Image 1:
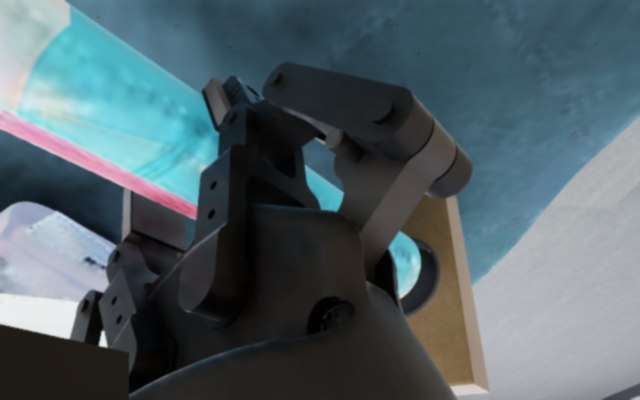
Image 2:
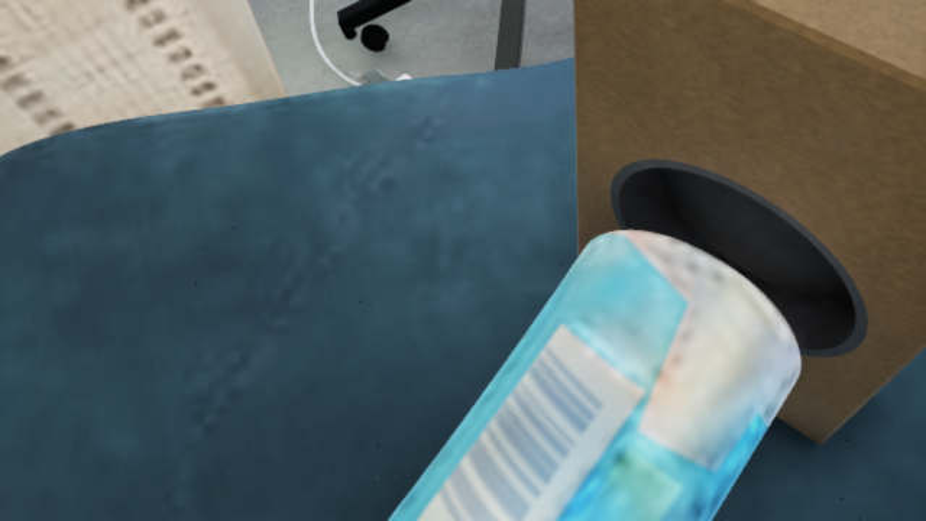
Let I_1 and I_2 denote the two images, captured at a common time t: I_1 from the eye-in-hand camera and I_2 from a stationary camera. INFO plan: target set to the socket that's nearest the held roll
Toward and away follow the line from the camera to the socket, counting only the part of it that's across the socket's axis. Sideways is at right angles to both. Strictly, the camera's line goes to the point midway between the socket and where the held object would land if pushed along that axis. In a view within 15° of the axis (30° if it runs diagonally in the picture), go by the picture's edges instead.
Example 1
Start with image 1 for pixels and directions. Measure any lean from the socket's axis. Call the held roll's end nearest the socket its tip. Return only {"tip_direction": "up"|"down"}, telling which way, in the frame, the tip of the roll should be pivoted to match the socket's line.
{"tip_direction": "down"}
